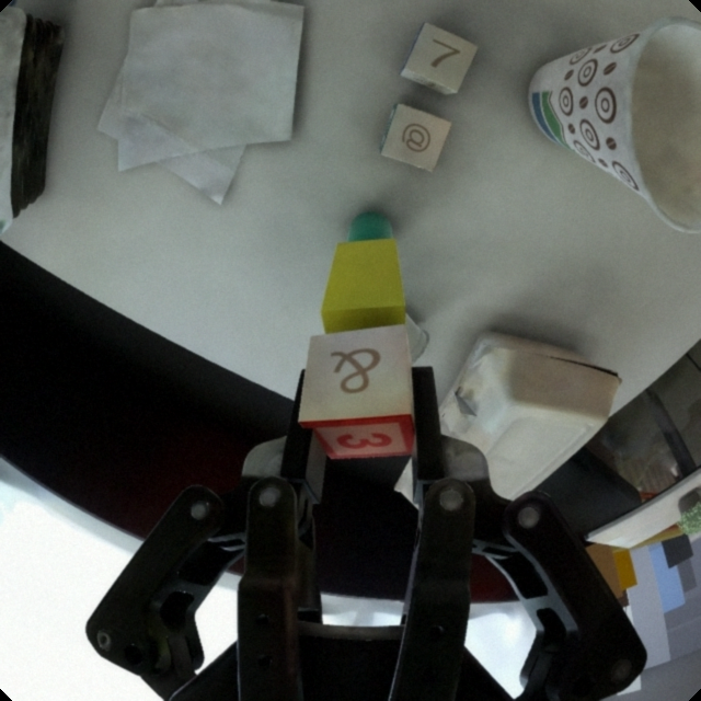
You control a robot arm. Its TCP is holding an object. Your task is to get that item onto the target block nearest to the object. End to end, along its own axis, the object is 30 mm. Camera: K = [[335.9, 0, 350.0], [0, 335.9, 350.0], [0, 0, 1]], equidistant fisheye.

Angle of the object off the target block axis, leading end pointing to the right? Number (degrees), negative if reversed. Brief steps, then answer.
Leading end at (366, 357)
30 mm back along its center line: (364, 440)
If it were straight, that would be at (363, 429)
The difference has a component of 1.6 px to the right
At about 3.53 px/mm, that's 1.6 / 3.53 = 0.5 mm
Its back end leans asin(0.5 / 30) = 1° that way, so its leading end points to the left
Final answer: -1

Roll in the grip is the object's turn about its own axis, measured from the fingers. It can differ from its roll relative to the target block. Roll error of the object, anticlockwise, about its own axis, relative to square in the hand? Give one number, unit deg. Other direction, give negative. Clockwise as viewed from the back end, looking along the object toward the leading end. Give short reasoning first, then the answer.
Across its leading end, its midline runs from (323, 362) to (410, 352)
Square in the fingers, that would run from (322, 358) to (410, 356)
So it's rolled about 8° anticlockwise
Final answer: +8

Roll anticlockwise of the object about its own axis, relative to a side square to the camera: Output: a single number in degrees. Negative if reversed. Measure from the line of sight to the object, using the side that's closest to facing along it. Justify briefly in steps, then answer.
Across its leading end, its midline runs from (323, 362) to (410, 352)
Square to the camera, that would run from (322, 356) to (410, 358)
So it's rolled about 12° anticlockwise
Final answer: +12

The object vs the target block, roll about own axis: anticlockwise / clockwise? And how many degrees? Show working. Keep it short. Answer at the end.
Across its leading end, its midline runs from (323, 362) to (410, 352)
Matched to the target block, that would run from (322, 359) to (410, 355)
So it's rolled about 6° anticlockwise
Final answer: 6° anticlockwise

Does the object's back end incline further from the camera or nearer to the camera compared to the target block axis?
Further

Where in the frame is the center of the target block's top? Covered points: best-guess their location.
(366, 342)

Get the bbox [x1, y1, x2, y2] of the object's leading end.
[309, 322, 414, 384]

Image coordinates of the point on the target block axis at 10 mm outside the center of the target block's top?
(365, 360)

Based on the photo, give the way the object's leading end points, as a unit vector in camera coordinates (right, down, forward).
[0.04, -0.80, 0.60]

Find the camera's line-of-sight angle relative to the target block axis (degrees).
39

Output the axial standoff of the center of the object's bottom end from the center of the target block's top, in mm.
8.0

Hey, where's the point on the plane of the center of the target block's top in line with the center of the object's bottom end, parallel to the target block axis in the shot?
(366, 342)
